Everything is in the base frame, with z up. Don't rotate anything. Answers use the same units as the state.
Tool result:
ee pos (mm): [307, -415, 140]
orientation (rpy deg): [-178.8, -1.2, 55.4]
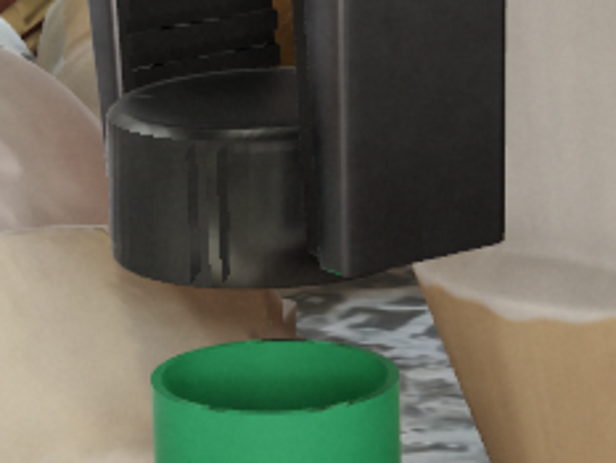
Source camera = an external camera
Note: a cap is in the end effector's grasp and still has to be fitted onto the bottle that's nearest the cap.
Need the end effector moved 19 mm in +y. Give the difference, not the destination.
[0, 19, 0]
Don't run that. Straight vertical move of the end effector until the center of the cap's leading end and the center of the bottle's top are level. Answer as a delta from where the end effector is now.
[0, 0, -14]
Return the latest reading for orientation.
[-178.8, -1.2, 55.4]
